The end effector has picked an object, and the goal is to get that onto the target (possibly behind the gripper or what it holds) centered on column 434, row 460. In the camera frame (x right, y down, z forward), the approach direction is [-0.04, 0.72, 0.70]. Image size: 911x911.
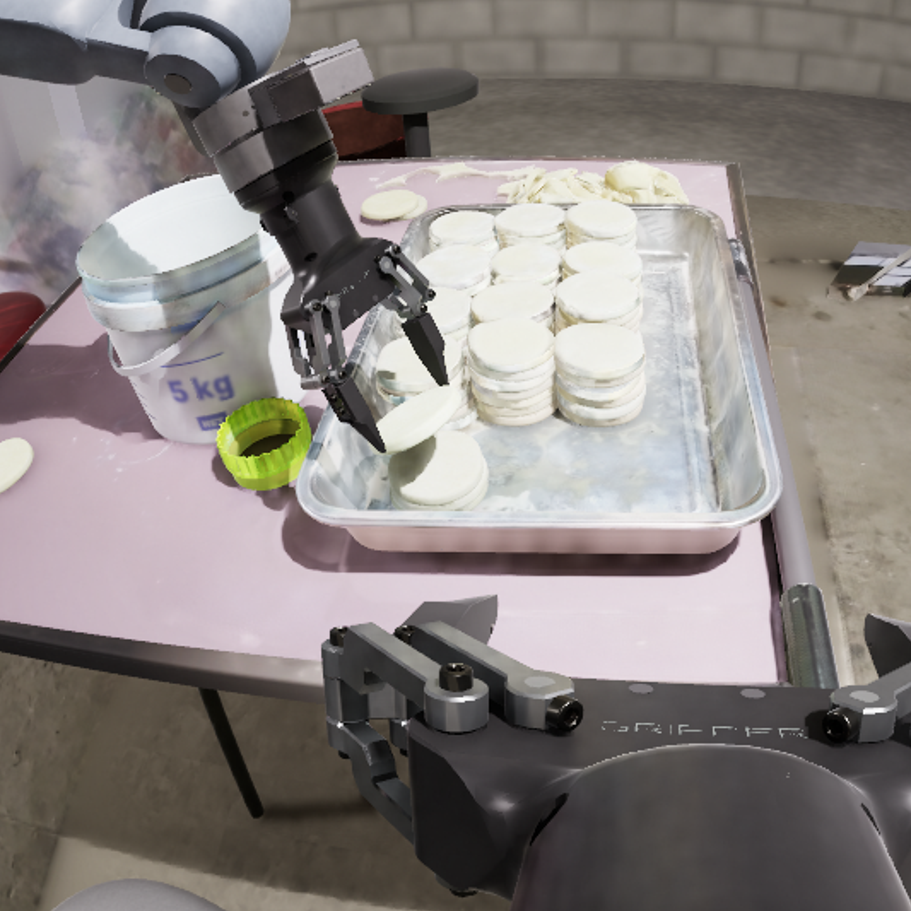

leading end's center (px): (417,424)
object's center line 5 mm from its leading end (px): (413,419)
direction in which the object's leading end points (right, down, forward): [0.39, 0.78, 0.49]
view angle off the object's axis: 73°
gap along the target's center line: 41.1 mm
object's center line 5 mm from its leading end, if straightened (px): (416,419)
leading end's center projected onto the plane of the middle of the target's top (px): (426,468)
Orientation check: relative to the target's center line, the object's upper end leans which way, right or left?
left
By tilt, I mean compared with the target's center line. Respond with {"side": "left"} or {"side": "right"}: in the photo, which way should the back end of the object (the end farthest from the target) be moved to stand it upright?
{"side": "right"}
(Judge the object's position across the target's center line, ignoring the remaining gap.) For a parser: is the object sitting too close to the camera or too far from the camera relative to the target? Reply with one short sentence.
It is too close to the camera.
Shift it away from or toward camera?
Away
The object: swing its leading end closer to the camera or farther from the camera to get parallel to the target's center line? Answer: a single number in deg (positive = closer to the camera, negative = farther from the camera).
-20
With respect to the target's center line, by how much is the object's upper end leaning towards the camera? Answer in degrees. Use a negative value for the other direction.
-20
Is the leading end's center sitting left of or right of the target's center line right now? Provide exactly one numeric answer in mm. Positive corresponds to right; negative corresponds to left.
-7.5
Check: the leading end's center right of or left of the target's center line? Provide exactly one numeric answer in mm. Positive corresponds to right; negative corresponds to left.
-7.5
